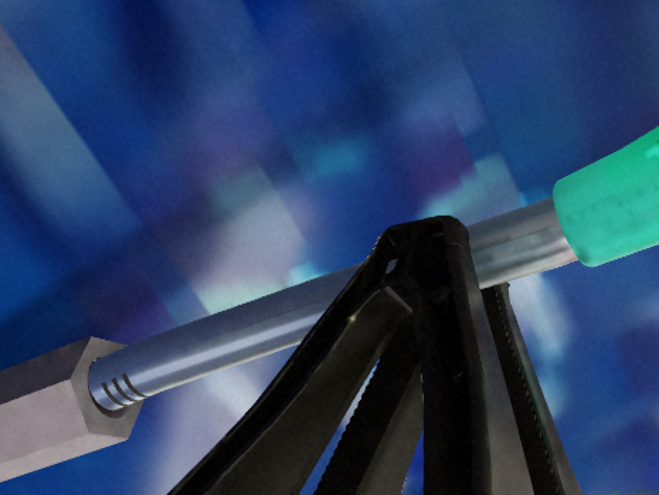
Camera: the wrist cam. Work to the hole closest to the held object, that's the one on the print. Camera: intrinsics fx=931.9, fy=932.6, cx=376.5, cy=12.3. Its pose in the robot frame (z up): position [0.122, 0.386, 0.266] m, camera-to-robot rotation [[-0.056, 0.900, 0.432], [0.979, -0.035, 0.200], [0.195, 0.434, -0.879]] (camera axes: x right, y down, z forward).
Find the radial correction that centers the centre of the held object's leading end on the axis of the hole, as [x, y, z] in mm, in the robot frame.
[2.5, 2.8, -2.5]

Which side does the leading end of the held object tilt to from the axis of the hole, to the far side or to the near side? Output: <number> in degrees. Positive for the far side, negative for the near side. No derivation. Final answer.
0

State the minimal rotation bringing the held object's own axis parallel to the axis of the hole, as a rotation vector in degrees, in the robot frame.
[0, 0, 0]

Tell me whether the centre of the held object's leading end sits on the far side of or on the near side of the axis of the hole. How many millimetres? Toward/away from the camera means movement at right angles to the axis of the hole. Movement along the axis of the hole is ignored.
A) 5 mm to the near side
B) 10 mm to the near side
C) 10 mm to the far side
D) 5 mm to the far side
A

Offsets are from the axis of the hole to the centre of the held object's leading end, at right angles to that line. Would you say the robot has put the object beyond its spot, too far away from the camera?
No

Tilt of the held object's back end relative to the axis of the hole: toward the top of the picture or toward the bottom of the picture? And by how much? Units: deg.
0°

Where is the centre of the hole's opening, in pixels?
(109, 387)

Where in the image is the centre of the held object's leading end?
(103, 385)

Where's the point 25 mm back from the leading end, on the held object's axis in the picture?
(208, 347)

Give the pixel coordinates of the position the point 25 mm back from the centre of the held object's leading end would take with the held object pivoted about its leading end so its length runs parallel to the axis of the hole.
(207, 347)

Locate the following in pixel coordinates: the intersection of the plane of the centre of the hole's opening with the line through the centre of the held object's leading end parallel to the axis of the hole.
(92, 389)

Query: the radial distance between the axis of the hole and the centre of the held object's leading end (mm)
5
